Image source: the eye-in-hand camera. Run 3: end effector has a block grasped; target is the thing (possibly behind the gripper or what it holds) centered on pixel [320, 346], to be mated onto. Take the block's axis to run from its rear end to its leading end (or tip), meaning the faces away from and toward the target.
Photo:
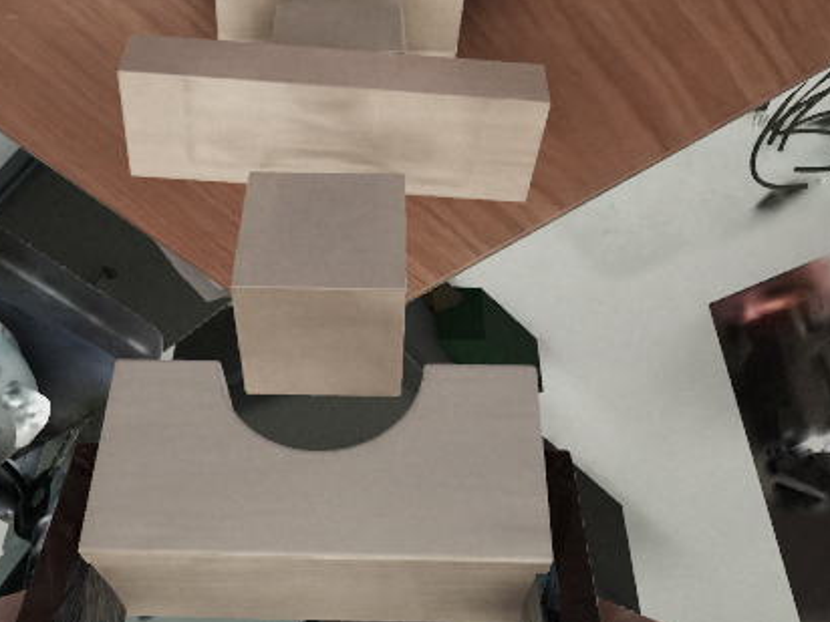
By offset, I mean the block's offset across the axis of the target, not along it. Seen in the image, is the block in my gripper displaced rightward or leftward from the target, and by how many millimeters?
Rightward, 2.0 mm

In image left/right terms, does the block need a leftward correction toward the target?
Yes

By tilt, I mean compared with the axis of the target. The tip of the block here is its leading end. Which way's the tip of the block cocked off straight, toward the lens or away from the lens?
Toward

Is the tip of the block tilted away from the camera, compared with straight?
No

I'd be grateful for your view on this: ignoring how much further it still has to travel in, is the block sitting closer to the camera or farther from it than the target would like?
closer

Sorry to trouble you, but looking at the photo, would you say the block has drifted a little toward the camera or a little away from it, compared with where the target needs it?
toward
